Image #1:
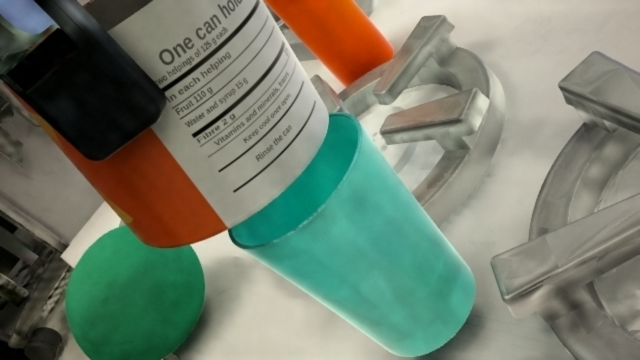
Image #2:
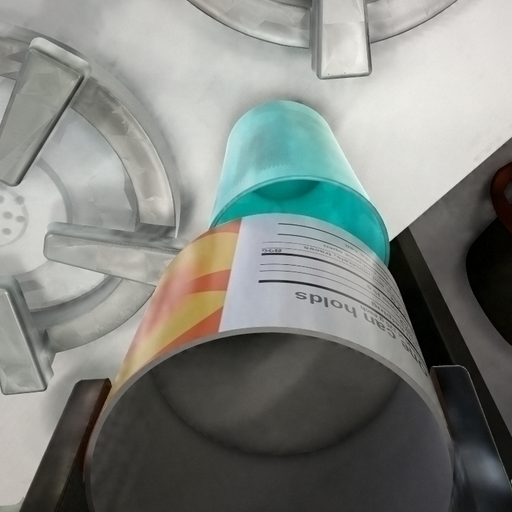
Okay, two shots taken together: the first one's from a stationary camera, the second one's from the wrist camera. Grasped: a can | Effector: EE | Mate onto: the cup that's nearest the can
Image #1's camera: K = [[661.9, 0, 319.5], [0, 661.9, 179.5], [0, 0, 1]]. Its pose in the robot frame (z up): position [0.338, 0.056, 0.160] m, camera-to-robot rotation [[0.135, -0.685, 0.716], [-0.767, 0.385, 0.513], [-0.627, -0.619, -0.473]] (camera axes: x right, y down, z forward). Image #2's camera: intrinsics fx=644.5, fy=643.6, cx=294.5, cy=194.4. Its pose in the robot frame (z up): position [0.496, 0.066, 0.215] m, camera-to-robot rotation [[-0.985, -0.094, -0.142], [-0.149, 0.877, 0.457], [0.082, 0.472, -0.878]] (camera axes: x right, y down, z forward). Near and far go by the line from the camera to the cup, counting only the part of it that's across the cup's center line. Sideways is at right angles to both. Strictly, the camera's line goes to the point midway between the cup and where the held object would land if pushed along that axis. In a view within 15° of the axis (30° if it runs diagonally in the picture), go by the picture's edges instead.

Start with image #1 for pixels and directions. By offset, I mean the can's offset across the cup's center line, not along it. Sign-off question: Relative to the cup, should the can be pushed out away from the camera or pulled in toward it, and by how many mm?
In toward the camera, 12.5 mm
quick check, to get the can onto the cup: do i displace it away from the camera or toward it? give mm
toward the camera, 12.5 mm
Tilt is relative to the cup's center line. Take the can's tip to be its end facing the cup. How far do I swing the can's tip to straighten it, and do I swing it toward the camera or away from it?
2°, toward the camera
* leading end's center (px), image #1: (231, 168)
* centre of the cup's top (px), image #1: (290, 176)
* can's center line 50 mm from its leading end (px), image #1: (124, 20)
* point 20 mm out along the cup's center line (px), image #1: (242, 129)
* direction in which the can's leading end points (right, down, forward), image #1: [0.47, 0.74, 0.48]
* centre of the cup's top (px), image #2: (297, 260)
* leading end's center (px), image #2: (277, 331)
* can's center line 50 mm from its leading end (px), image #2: (272, 472)
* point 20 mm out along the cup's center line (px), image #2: (304, 309)
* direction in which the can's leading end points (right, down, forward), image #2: [-0.01, -0.31, 0.95]
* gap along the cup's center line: 9.6 mm
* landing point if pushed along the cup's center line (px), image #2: (275, 307)
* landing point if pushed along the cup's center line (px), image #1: (253, 188)
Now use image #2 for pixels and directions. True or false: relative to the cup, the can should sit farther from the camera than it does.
False
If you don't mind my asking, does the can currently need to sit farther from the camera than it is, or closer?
closer
